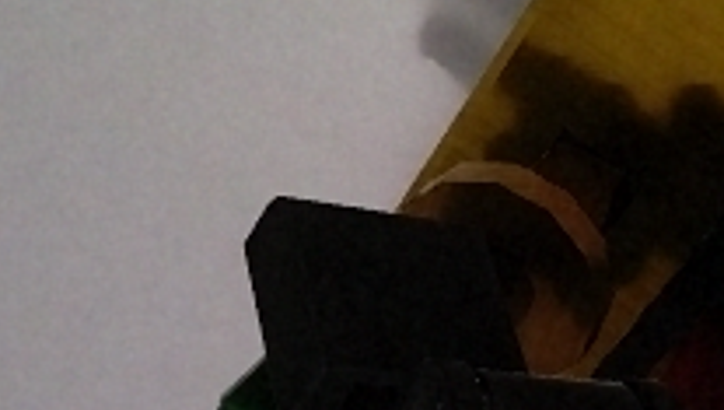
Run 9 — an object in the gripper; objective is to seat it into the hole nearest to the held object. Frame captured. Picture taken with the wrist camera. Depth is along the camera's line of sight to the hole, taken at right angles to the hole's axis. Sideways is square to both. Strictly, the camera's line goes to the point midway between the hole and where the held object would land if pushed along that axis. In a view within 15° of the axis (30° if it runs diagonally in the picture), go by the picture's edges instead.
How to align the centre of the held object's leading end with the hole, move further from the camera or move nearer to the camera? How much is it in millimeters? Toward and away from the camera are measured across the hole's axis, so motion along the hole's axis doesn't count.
further, 3.2 mm
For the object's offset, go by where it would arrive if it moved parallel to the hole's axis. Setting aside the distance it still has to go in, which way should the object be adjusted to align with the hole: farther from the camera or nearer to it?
Farther
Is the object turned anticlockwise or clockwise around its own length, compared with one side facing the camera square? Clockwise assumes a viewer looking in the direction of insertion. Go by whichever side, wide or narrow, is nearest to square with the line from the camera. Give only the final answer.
anticlockwise
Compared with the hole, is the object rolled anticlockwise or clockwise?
anticlockwise
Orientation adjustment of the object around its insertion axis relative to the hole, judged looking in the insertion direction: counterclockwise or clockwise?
clockwise
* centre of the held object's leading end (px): (586, 179)
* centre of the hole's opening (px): (578, 190)
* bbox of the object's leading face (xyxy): [547, 137, 626, 220]
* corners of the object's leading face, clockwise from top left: (567, 137), (626, 168), (604, 220), (547, 189)
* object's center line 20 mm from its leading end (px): (516, 255)
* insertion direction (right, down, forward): [0.41, -0.41, 0.81]
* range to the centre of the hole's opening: 18.8 cm
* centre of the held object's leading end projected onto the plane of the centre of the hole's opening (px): (591, 173)
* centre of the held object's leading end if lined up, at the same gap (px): (573, 196)
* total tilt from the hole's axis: 0.2 degrees
